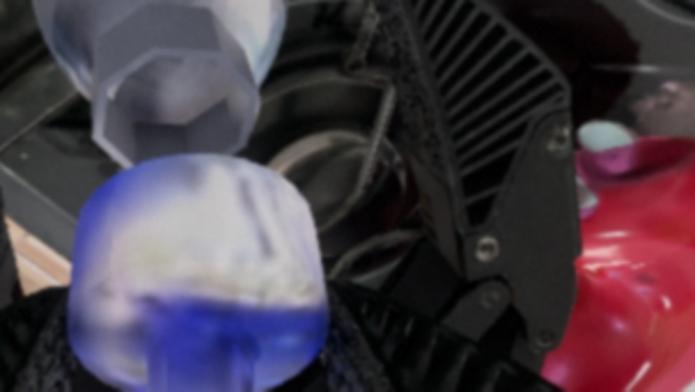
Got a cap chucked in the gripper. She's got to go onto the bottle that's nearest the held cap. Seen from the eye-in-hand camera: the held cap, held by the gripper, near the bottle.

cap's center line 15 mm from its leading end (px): [198, 339]
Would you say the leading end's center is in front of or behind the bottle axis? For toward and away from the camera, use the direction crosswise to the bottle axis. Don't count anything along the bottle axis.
behind
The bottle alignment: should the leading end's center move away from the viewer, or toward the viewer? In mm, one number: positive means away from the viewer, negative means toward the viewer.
-3.9
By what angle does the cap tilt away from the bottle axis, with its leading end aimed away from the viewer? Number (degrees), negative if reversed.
-5
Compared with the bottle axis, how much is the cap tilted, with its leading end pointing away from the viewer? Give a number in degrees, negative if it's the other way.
-5
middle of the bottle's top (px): [175, 116]
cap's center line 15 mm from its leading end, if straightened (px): [212, 330]
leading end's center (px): [195, 233]
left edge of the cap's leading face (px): [78, 244]
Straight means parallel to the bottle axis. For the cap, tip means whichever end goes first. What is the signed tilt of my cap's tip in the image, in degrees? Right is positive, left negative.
6°
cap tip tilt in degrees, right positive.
6
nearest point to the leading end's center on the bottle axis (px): [192, 210]
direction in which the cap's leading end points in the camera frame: [-0.02, -0.63, 0.77]
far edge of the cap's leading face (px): [208, 301]
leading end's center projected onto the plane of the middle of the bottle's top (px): [178, 138]
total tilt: 8°
